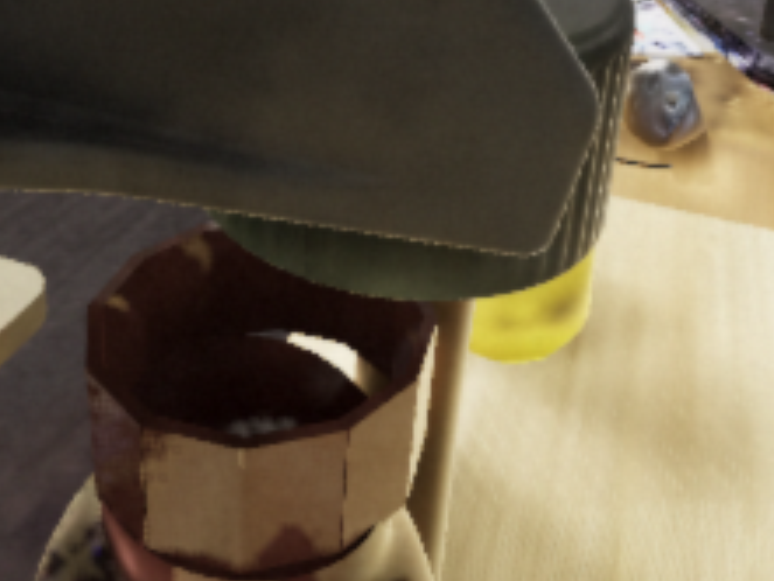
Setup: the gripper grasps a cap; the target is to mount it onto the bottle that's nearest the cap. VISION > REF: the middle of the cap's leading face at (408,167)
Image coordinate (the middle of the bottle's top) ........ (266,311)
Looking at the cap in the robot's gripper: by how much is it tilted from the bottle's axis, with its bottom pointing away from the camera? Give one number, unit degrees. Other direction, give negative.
0
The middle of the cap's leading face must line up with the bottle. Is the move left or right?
Left
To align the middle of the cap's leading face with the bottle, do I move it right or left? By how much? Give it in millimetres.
Left, 12.7 mm
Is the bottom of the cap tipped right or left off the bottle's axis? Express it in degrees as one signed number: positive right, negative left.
1
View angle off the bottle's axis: 51°
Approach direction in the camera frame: [-0.09, 0.91, 0.40]
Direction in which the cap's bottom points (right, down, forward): [-0.07, 0.91, 0.40]
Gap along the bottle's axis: 17.5 mm
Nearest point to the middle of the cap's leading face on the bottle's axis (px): (269,156)
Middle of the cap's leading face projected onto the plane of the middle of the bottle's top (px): (394,319)
